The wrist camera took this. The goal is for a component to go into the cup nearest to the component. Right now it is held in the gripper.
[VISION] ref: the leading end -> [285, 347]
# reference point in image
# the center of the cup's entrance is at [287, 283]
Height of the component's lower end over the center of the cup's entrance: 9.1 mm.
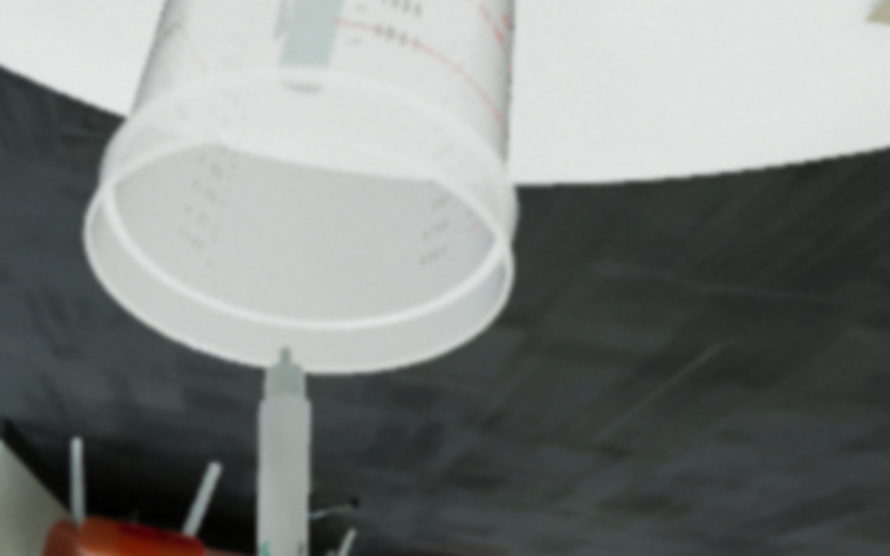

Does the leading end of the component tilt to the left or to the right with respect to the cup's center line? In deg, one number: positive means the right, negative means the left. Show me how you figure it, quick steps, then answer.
Leading end at [285, 347]
50 mm back along its center line: [282, 544]
If it were straight, that would be at [248, 547]
The difference has a component of 32.2 px to the right
At about 4.29 px/mm, that's 32.2 / 4.29 = 7.5 mm
Its back end leans asin(7.5 / 50) = 9° that way, so its leading end points to the left
Answer: -9
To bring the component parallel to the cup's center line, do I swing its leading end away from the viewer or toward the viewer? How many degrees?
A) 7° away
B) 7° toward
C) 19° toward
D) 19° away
B
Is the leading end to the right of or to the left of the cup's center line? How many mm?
2.1 mm right
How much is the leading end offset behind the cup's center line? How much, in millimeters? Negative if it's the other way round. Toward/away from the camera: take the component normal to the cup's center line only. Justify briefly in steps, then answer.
Leading end at [285, 347], cup at [287, 283]
Gap along the axis ≈ 9.1 mm
Pushed straight in, it lands at [291, 312]
Its miss has a component of 27.3 px away from the viewer
Scale that way ≈ 2.17 px/mm
Offset = 27.3 / 2.17 = 12.6 mm
Answer: 12.6
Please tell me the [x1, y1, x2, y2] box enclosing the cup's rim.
[89, 141, 504, 371]
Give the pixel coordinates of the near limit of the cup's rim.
[312, 142]
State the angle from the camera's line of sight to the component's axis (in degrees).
58
